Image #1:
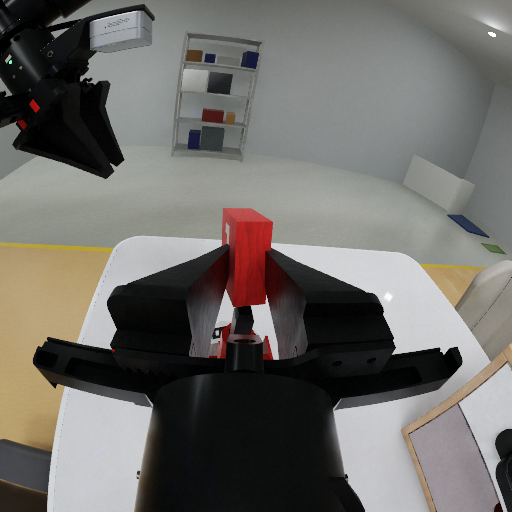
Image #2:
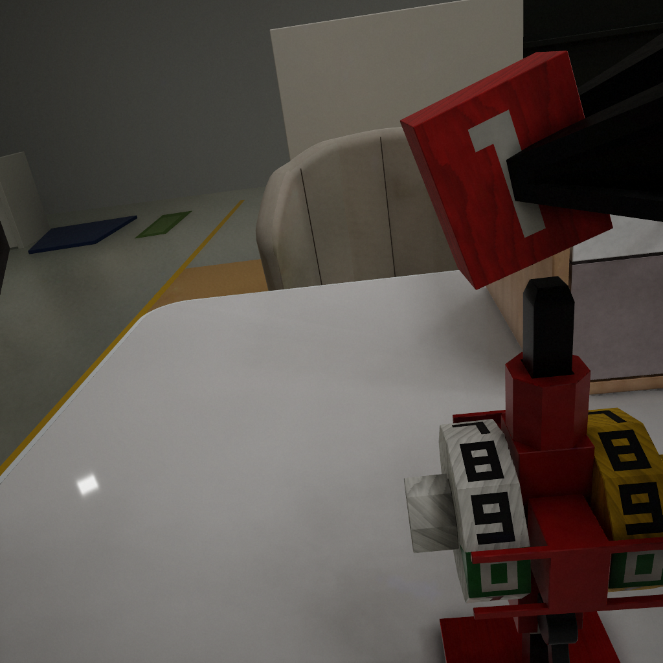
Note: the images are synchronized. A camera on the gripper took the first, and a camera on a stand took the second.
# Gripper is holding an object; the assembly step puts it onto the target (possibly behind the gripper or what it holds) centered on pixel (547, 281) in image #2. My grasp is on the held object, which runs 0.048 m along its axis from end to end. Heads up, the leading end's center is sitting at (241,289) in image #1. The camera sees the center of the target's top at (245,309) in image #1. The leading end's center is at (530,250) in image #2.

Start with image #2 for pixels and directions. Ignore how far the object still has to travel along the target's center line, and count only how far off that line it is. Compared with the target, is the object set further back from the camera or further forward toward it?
Further forward
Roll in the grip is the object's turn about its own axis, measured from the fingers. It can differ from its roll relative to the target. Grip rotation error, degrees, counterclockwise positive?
+15°
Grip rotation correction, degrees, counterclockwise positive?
-15°
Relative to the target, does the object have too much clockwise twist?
No.
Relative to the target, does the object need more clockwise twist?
Yes.
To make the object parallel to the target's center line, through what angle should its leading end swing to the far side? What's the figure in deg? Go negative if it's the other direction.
-8
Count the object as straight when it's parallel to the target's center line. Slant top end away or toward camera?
away
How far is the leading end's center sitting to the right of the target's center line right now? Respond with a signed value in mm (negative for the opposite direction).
-5
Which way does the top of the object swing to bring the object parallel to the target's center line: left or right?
Right
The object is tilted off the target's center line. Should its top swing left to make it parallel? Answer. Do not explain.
No
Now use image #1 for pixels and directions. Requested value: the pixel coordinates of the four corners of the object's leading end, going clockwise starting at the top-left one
(220,277), (247,276), (265,304), (233,307)
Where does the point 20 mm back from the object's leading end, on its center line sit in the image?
(242,260)
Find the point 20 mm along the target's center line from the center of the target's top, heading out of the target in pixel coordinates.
(250,287)
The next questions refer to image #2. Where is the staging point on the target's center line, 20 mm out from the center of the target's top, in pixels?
(549,216)
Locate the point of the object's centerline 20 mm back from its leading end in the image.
(510,187)
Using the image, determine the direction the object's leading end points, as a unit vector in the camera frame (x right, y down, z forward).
[0.43, 0.81, 0.41]
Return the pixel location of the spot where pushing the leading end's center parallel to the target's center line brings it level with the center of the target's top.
(530,288)
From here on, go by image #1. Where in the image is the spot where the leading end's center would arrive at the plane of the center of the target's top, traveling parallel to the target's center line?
(238,302)
